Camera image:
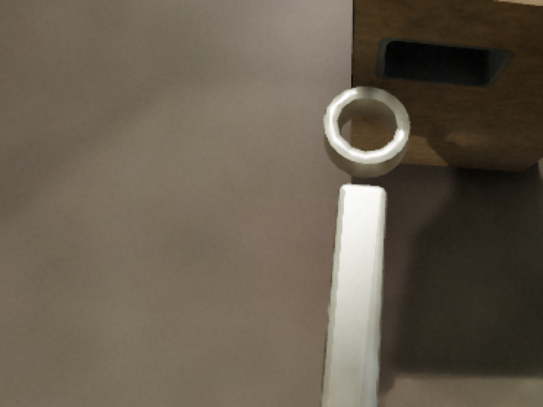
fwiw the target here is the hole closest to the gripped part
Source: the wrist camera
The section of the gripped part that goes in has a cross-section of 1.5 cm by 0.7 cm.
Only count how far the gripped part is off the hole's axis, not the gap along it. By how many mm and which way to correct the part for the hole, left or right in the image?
12.7 mm right
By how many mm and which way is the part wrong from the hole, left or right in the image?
12.7 mm left
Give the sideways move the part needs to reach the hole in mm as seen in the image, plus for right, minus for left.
+12.7 mm
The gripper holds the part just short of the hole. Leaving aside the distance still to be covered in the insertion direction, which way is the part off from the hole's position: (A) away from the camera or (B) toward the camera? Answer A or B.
A
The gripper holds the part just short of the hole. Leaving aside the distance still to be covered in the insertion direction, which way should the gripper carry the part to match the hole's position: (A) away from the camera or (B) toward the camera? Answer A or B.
B
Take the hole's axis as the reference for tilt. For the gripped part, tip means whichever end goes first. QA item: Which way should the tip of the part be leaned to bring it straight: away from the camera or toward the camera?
The tip should be leaned 6° toward the camera.
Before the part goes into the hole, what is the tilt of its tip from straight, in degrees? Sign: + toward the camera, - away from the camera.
-6°
